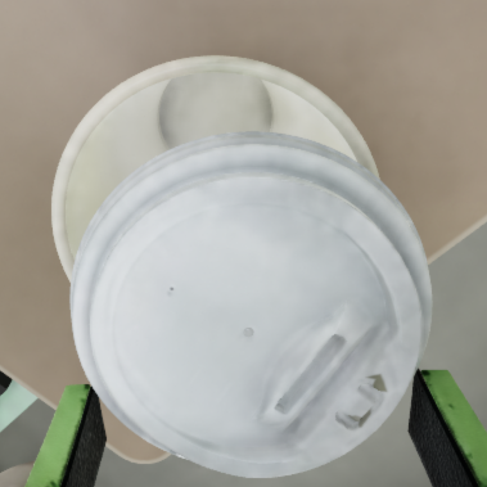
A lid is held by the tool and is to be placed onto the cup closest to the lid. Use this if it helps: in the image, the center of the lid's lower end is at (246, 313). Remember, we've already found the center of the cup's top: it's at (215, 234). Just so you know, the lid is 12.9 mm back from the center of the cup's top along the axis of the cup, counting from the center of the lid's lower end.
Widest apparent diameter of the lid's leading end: 359 px
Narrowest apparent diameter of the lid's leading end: 322 px
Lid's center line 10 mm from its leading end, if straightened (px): (248, 334)
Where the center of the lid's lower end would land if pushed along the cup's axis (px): (243, 289)
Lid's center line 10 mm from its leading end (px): (248, 331)
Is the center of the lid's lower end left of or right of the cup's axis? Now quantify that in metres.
0.0068 m right
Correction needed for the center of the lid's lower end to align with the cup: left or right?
Left
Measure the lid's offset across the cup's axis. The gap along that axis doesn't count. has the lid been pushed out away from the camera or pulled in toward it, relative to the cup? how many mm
pushed out away from the camera, 17.5 mm
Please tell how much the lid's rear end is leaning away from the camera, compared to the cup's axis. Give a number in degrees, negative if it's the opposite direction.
-5.4
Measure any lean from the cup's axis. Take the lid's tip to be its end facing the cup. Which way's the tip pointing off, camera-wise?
Away from the camera.
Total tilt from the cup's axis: 5.4 degrees
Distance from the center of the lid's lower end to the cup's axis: 0.0188 m
